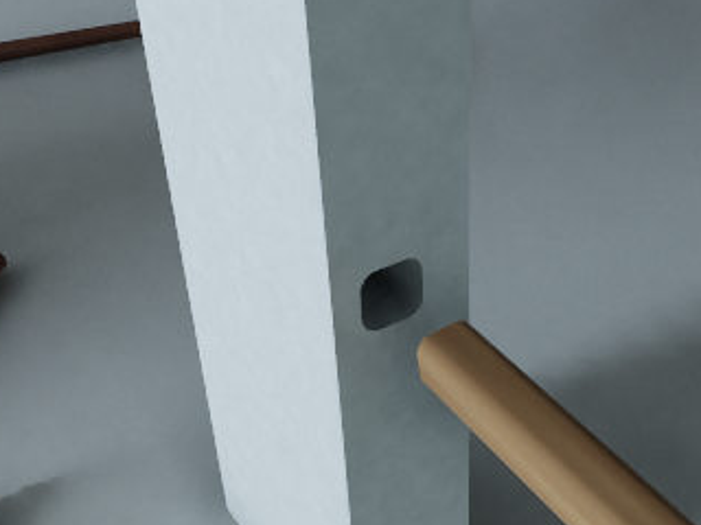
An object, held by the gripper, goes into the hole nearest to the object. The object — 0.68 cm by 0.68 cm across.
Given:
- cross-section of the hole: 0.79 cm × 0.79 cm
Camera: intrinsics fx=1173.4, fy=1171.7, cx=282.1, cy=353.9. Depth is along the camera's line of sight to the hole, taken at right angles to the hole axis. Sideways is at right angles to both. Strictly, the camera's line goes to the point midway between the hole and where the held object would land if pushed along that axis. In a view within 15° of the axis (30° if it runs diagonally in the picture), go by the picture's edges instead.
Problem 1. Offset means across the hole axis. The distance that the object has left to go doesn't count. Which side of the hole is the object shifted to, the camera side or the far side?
The far side, 3.9 mm.

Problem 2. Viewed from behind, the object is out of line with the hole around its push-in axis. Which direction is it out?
Counterclockwise

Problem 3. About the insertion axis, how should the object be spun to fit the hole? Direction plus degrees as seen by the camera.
CW 6°

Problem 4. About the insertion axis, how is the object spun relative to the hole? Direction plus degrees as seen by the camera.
CCW 6°

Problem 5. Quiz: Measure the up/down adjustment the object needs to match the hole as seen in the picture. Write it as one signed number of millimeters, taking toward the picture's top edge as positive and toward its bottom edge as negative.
+0.7 mm

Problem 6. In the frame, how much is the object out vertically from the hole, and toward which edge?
0.7 mm, toward the bottom edge
